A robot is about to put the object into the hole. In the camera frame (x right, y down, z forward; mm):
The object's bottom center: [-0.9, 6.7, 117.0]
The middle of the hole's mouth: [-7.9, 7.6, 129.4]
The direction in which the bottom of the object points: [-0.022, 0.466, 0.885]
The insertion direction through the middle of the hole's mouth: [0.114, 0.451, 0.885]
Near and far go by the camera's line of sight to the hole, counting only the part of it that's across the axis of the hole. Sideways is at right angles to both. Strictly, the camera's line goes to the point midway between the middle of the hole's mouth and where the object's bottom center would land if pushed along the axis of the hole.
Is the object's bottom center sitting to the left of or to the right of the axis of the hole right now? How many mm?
right, 6.2 mm

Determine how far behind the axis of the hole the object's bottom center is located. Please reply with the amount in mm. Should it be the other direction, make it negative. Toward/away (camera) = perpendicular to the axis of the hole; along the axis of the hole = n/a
-7.3

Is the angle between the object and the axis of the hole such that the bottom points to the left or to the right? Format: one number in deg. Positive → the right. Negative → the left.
-8
